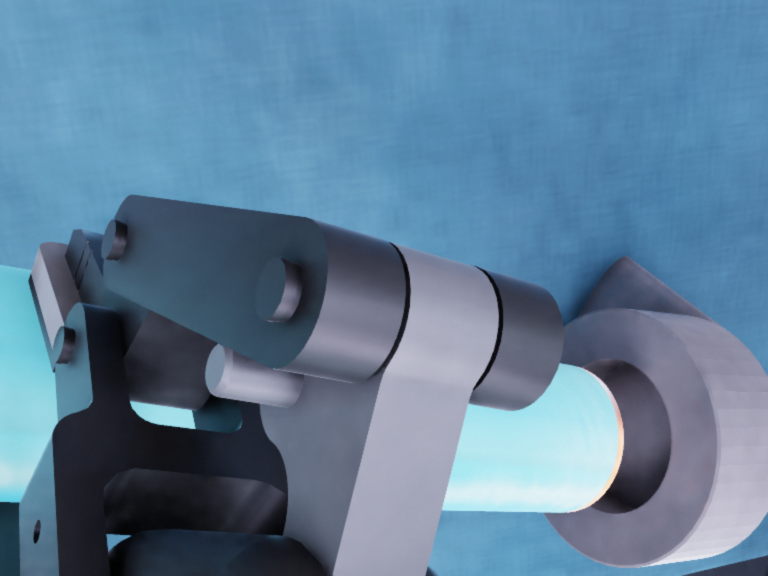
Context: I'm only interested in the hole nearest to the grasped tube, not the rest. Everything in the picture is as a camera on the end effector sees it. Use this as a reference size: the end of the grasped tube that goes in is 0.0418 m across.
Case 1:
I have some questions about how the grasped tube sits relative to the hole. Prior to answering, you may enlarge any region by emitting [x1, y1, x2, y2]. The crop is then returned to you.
[428, 236, 768, 576]
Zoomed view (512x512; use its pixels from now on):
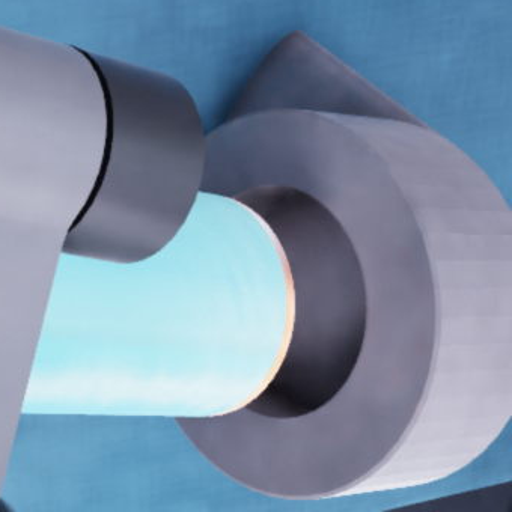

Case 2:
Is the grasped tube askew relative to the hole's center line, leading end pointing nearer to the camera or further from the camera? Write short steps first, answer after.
Leading end at (205, 303)
30 mm back along its center line: (95, 293)
If it were straight, that would be at (86, 305)
The difference has a component of 9.2 px nearer to the camera
At about 3.72 px/mm, that's 9.2 / 3.72 = 2.5 mm
Its back end leans asin(2.5 / 30) = 5° that way, so its leading end points further from the camera
=> Further

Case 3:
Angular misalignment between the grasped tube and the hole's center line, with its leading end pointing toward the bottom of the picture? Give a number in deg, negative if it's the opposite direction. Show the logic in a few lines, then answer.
Leading end at (205, 303)
30 mm back along its center line: (95, 293)
If it were straight, that would be at (86, 305)
The difference has a component of 12.4 px toward the top of the picture
At about 5.69 px/mm, that's 12.4 / 5.69 = 2.2 mm
Its back end leans asin(2.2 / 30) = 4° that way, so its leading end points toward the bottom of the picture
=> 4

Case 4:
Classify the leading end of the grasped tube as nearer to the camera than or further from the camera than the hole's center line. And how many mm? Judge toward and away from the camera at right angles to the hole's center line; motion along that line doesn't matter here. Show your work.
Leading end at (205, 303), hole at (271, 299)
Gap along the axis ≈ 18.3 mm
Pushed straight in, it lands at (270, 303)
Its miss has a component of 0.6 px further from the camera
Scale that way ≈ 3.88 px/mm
Offset = 0.6 / 3.88 = 0.2 mm
=> Further, 0.2 mm

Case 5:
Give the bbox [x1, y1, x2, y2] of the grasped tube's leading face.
[124, 195, 296, 415]

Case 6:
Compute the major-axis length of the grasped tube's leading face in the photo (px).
221 px

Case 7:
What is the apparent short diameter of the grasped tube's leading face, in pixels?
172 px

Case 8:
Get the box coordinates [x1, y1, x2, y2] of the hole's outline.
[188, 184, 366, 417]

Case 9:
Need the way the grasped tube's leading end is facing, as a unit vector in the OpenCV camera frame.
[0.77, 0.17, 0.61]

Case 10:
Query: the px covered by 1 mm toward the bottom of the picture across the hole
5.1

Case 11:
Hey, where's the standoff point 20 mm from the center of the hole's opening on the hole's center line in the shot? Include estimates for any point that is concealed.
(199, 300)

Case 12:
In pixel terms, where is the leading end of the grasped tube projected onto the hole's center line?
(205, 300)
